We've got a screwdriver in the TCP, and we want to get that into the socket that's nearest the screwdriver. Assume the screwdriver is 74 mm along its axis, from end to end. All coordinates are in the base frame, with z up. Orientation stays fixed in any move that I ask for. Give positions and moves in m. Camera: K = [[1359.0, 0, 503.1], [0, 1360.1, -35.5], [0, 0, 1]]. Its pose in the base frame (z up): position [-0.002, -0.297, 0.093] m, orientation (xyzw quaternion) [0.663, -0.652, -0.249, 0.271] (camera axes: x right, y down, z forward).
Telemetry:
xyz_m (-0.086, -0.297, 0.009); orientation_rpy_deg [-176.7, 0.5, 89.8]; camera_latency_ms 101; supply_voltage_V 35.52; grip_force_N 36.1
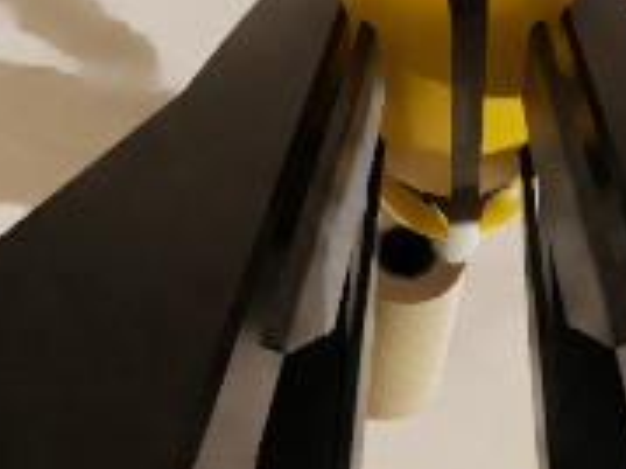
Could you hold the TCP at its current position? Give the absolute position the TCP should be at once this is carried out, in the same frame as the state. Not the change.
(-0.086, -0.297, 0.009)
